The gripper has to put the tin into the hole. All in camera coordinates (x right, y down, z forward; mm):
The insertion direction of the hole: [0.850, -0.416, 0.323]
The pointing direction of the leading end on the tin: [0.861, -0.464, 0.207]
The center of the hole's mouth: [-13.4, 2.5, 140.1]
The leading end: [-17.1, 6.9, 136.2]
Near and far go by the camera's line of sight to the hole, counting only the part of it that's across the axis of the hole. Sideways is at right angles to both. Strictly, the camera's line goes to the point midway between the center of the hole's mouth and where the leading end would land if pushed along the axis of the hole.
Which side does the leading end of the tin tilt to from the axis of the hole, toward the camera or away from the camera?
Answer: Toward
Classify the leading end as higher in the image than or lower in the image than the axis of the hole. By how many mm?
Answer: Lower, 2 mm
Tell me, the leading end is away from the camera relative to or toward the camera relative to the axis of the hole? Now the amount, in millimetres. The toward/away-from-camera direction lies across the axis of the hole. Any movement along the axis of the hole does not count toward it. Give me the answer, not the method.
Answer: Toward, 2 mm
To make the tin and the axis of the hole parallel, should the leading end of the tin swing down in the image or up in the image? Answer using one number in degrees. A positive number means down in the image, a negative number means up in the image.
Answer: +2.4
